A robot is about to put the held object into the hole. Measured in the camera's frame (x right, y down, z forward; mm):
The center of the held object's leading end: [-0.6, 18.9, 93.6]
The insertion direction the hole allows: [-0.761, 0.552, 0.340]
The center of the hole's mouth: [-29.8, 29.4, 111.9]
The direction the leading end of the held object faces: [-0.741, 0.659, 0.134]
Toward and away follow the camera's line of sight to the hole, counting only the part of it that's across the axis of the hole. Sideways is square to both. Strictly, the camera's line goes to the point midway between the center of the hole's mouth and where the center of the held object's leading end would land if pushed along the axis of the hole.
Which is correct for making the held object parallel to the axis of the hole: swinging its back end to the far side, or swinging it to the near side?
near side

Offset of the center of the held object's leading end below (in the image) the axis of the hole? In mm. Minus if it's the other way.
9

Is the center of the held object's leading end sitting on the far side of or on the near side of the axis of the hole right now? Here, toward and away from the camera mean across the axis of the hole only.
near side

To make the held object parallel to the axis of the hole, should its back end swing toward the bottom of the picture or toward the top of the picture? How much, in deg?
7° down
